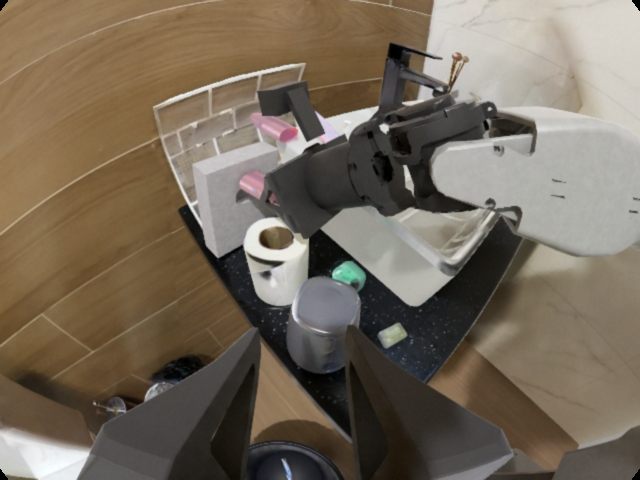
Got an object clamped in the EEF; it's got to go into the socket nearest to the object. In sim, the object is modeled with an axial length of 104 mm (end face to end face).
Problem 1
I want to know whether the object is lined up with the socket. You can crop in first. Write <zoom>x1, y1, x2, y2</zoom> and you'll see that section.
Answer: <zoom>210, 110, 310, 210</zoom>
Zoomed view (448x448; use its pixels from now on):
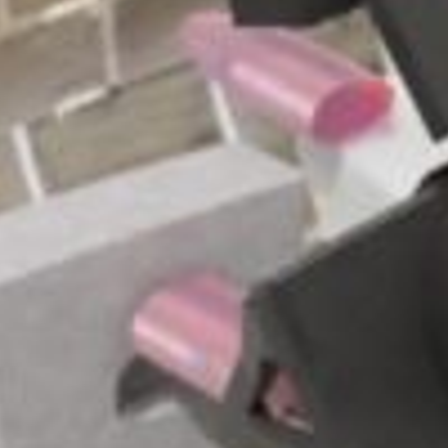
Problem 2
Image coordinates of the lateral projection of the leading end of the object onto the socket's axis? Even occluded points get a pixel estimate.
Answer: (175, 381)
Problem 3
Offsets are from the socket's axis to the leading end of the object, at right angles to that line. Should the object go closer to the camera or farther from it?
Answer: Farther
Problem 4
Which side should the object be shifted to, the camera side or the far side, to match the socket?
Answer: The far side, 16.2 mm.
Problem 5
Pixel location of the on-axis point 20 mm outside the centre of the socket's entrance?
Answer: (207, 405)
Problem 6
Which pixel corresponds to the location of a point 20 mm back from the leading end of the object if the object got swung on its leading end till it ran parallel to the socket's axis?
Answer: (217, 342)
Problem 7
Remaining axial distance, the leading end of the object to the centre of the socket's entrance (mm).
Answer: 3.6 mm
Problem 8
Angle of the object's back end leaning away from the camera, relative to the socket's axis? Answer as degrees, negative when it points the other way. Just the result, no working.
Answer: 4
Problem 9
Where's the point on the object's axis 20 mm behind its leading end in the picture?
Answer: (222, 341)
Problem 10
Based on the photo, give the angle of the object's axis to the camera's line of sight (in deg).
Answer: 50
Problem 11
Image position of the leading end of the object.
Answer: (176, 315)
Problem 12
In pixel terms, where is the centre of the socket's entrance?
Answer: (168, 376)
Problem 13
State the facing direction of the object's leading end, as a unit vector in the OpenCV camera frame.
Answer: [-0.79, -0.49, 0.36]
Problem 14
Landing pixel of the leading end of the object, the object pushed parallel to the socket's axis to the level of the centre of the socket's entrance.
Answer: (169, 310)
